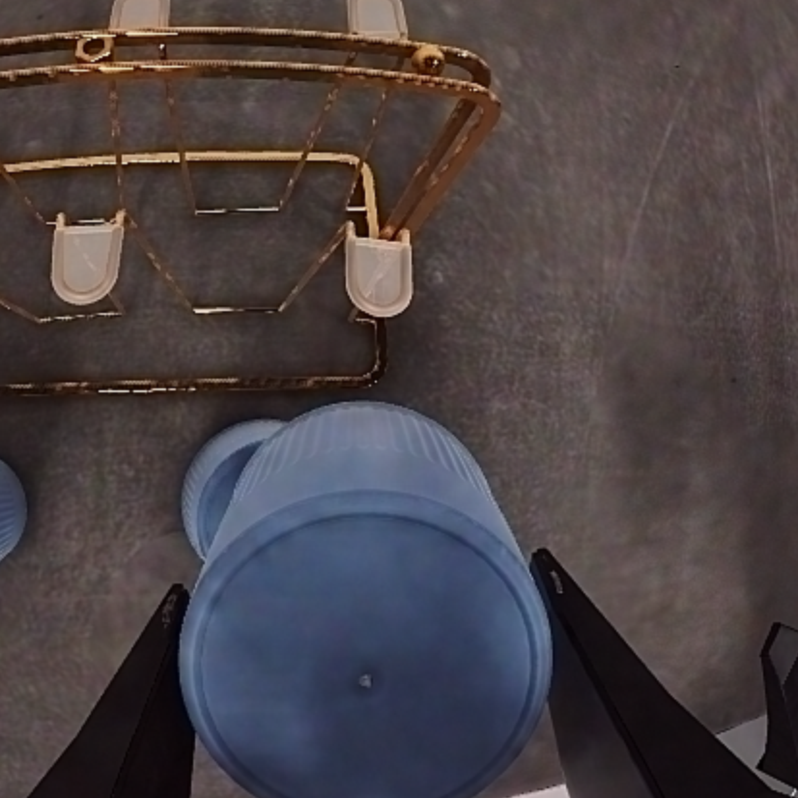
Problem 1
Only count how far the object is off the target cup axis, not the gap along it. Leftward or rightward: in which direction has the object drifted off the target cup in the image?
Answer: Rightward
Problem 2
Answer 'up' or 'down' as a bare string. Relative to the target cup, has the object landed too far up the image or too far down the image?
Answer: down
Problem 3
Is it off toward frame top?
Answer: No
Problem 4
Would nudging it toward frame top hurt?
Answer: No
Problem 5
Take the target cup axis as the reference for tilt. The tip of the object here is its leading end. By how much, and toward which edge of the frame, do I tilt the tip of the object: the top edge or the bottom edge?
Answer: 5° toward the bottom edge
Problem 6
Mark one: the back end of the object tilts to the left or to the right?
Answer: left
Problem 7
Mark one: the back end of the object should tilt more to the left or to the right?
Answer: right
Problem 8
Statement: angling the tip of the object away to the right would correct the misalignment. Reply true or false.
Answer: false
